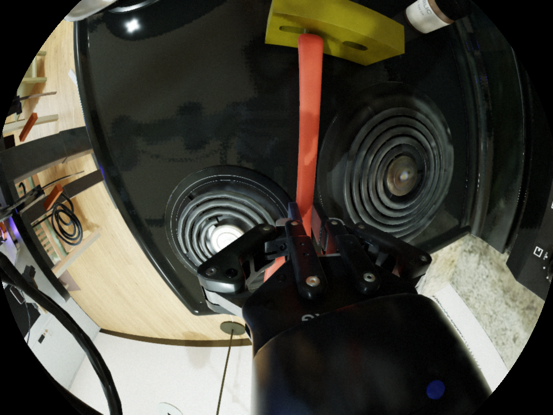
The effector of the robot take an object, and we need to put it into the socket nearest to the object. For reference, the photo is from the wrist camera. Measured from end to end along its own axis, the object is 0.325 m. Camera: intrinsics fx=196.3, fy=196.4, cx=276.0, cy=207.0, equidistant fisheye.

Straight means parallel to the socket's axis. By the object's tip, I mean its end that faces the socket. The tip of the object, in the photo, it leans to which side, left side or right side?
left
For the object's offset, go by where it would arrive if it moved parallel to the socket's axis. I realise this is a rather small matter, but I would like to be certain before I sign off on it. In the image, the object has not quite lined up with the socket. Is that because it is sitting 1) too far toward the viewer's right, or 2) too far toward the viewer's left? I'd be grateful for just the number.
1
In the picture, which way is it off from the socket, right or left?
right
